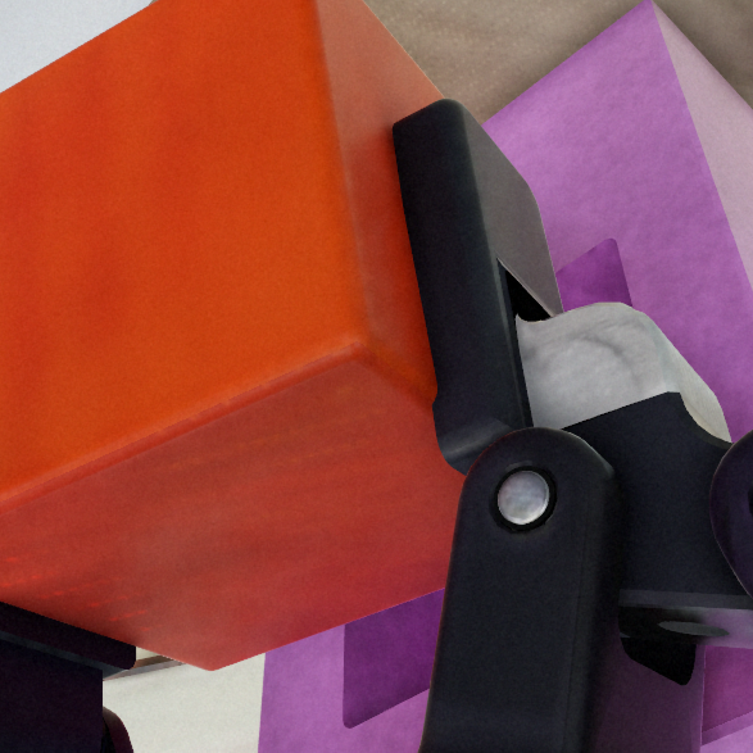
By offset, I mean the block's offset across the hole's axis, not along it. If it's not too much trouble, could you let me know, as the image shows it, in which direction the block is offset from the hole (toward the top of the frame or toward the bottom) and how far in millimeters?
Toward the bottom of the frame, 2.2 mm

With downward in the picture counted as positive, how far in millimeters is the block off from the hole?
+2.2 mm

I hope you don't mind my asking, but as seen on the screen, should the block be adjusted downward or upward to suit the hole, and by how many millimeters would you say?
Upward, 2.2 mm

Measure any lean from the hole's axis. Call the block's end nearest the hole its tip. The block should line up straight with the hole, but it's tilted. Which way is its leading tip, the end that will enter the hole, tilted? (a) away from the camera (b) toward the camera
a

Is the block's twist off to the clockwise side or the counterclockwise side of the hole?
clockwise

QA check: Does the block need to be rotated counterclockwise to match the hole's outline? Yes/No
Yes
